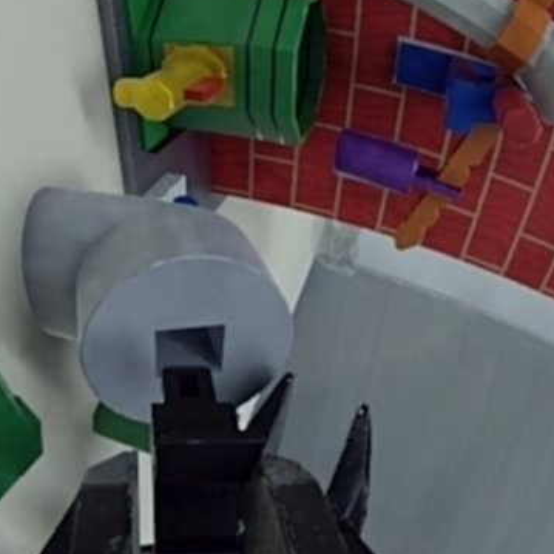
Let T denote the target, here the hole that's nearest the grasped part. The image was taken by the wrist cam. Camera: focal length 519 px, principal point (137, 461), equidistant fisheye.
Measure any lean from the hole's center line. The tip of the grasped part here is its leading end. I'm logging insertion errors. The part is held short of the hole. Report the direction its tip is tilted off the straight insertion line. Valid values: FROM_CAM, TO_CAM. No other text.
FROM_CAM
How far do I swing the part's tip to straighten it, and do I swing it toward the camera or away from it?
5°, toward the camera
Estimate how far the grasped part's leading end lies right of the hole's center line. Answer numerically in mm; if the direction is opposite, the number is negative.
-3.2
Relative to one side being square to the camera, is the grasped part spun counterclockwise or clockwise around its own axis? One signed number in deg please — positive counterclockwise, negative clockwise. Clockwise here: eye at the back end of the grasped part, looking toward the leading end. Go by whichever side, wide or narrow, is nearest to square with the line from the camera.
-8
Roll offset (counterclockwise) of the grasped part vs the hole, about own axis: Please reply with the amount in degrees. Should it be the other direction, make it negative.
-2
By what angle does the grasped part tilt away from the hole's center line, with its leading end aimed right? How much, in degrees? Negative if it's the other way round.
5
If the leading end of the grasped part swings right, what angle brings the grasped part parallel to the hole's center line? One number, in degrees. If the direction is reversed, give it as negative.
-5
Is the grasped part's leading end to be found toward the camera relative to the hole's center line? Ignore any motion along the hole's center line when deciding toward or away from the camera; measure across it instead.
Yes
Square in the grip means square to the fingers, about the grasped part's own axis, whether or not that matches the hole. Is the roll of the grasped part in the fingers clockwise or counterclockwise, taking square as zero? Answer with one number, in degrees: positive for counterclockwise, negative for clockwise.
-1
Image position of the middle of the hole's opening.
(189, 352)
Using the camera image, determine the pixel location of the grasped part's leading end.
(184, 377)
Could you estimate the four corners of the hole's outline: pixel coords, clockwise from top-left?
(154, 330), (225, 324), (221, 371), (156, 378)
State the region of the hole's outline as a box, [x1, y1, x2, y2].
[154, 324, 225, 378]
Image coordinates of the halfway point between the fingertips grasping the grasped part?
(194, 440)
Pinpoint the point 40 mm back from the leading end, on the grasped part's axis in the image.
(200, 506)
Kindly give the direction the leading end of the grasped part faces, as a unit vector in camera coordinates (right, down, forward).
[-0.01, -0.74, 0.67]
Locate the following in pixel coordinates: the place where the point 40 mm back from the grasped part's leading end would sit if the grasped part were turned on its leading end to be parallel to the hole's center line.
(219, 512)
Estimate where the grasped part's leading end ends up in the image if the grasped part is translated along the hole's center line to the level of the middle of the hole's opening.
(174, 340)
